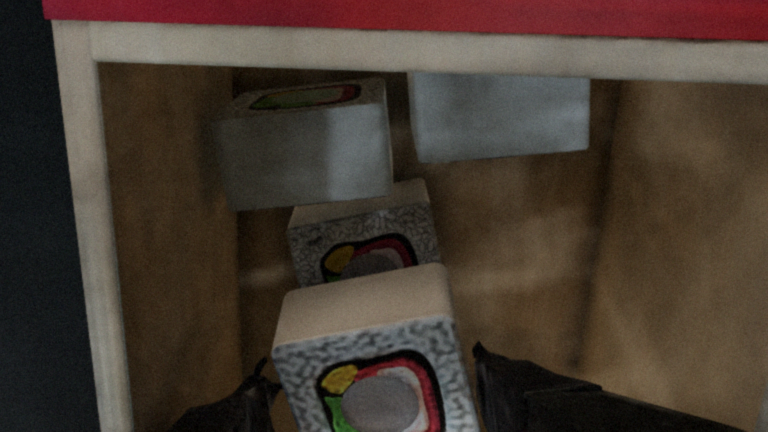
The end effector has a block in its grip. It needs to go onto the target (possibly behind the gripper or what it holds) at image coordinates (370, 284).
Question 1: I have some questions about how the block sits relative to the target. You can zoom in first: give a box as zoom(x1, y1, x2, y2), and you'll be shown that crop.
zoom(170, 52, 550, 432)
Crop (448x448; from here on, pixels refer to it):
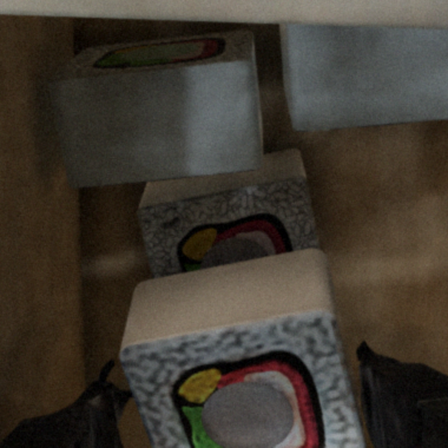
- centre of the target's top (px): [236, 273]
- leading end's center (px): [248, 338]
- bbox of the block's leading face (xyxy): [130, 241, 357, 423]
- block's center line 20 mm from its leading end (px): [248, 409]
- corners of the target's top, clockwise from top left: [131, 213], [304, 176], [336, 330], [174, 362]
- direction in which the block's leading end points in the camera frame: [0.00, -0.47, 0.88]
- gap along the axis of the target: 16 mm
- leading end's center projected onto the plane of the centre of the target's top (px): [248, 300]
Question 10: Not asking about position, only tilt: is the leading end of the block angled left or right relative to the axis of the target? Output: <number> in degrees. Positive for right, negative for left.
0.5
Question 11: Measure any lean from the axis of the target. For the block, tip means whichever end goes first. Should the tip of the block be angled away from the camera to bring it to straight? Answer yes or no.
yes
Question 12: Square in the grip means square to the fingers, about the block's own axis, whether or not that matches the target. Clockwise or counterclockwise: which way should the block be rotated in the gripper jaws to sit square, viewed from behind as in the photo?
Clockwise
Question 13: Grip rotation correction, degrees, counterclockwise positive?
-10.2°
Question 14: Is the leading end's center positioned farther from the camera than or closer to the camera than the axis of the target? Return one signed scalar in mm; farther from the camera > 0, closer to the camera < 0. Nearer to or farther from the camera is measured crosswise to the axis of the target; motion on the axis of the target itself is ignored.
6
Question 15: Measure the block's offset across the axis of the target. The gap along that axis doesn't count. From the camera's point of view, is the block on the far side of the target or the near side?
The far side
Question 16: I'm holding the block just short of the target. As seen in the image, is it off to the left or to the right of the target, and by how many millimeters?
To the right, 2 mm
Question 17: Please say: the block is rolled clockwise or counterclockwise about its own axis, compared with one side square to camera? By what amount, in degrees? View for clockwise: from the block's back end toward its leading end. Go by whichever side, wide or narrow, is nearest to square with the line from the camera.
counterclockwise, 13.0°
